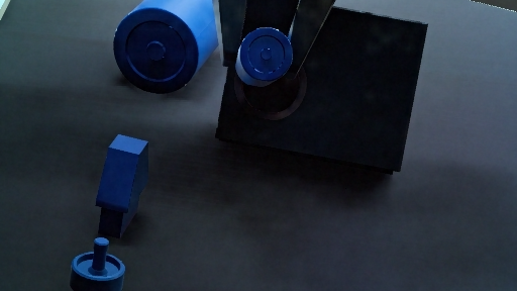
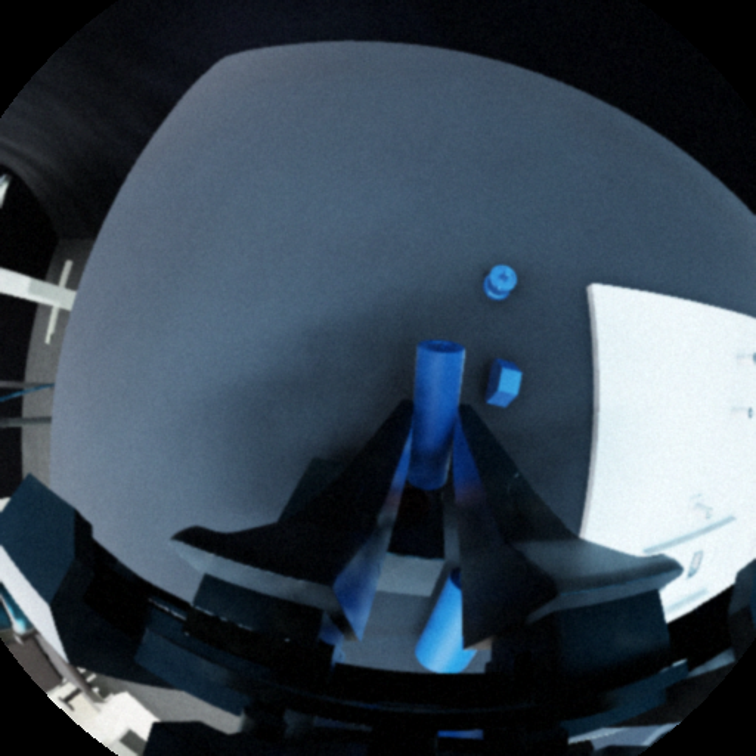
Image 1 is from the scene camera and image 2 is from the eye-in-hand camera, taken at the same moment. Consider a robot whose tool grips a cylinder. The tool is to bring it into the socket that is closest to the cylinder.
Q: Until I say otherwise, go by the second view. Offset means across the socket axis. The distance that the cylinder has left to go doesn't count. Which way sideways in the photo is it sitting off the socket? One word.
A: right
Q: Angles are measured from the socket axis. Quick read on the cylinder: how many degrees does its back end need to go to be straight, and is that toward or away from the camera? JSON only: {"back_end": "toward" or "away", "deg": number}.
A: {"back_end": "away", "deg": 2}
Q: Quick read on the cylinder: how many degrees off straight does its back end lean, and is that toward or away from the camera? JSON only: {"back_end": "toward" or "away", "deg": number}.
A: {"back_end": "toward", "deg": 2}
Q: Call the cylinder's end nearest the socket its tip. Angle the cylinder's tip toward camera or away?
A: toward
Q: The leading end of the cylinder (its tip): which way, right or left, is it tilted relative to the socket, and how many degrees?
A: Right, 4°
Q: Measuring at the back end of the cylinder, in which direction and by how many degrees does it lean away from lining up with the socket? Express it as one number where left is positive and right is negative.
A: +4°
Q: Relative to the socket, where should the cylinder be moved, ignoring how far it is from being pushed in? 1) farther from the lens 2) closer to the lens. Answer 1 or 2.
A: 1
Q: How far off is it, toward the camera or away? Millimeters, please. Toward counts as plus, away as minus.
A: +5 mm
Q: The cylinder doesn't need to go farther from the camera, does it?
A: Yes, it does.
